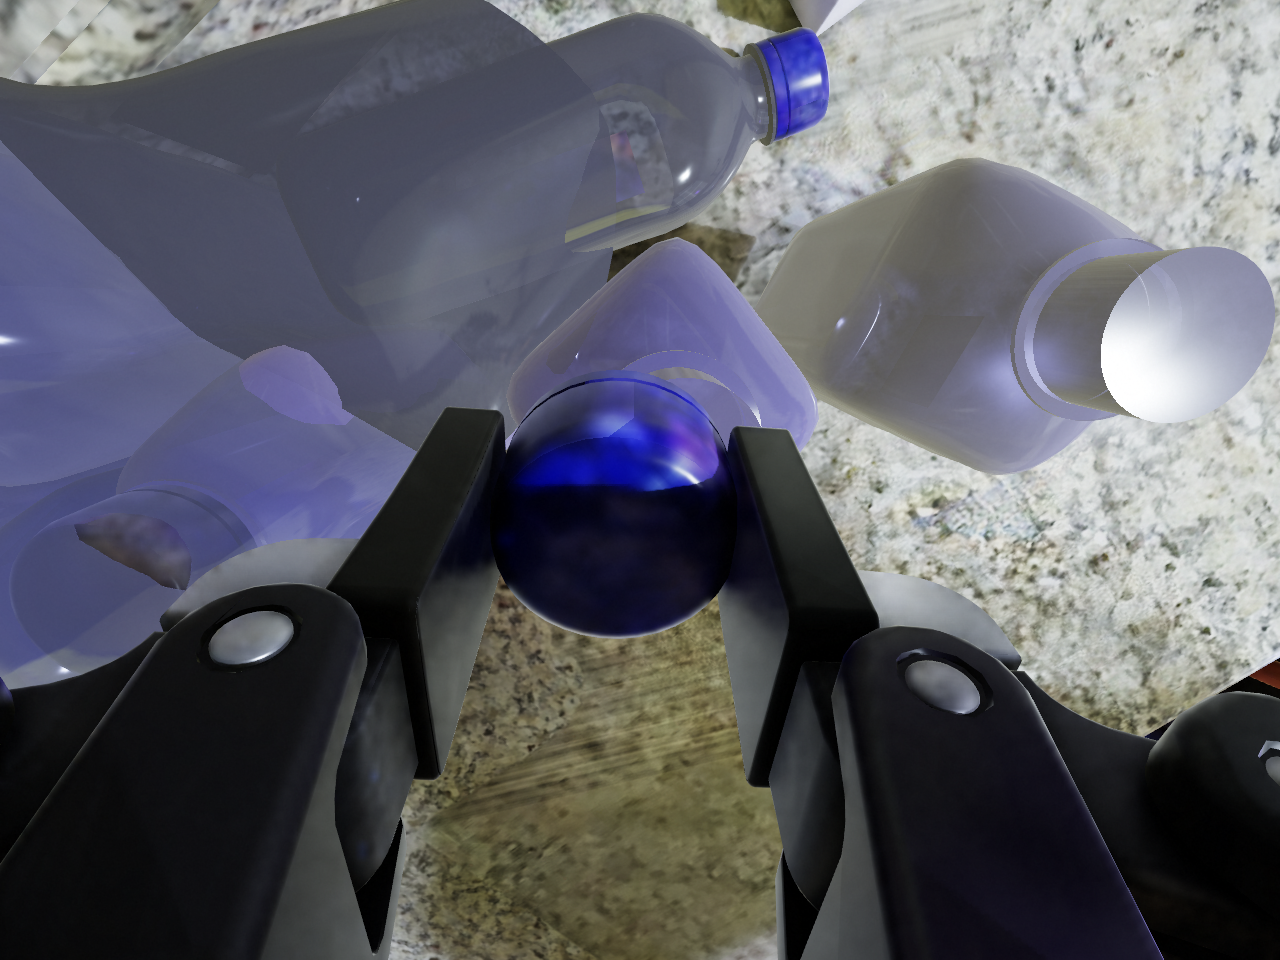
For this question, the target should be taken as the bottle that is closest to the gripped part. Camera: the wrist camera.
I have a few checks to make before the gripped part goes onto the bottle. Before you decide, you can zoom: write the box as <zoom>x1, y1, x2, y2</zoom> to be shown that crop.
<zoom>350, 270, 810, 730</zoom>
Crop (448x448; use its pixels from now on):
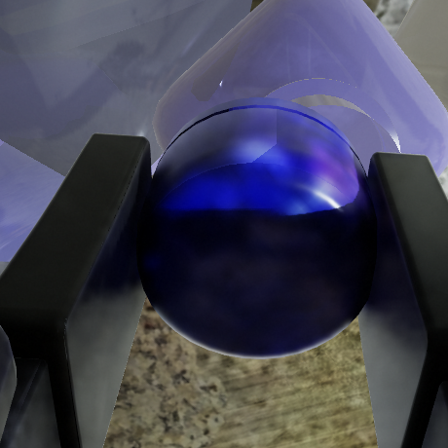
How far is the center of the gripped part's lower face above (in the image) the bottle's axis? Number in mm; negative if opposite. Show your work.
Leading end at [261, 198], bottle at [325, 186]
Gap along the axis ≈ 8.9 mm
Pushed straight on, it lands at [262, 183]
Its miss has a component of 3.3 px toward the top of the picture
Scale that way ≈ 6.08 px/mm
Offset = 3.3 / 6.08 = 0.5 mm
Answer: 0.5
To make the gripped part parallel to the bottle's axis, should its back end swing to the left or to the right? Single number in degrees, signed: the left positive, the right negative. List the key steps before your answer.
Leading end at [261, 198]
10 mm back along its center line: [259, 234]
If it were straight, that would be at [259, 218]
The difference has a component of 0.6 px to the left
At about 7.69 px/mm, that's 0.6 / 7.69 = 0.1 mm
Its back end leans asin(0.1 / 10) = 1° that way, so its leading end points to the right
Answer: -1
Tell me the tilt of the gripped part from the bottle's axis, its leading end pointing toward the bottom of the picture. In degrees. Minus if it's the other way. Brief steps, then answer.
Leading end at [261, 198]
10 mm back along its center line: [259, 234]
If it were straight, that would be at [259, 218]
The difference has a component of 17.2 px toward the bottom of the picture
At about 7.33 px/mm, that's 17.2 / 7.33 = 2.3 mm
Its back end leans asin(2.3 / 10) = 13° that way, so its leading end points toward the top of the picture
Answer: -13
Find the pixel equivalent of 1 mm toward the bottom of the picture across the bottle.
6.1
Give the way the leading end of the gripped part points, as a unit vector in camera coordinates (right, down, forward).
[-0.01, -0.49, 0.87]
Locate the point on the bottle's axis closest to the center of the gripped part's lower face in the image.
[330, 201]
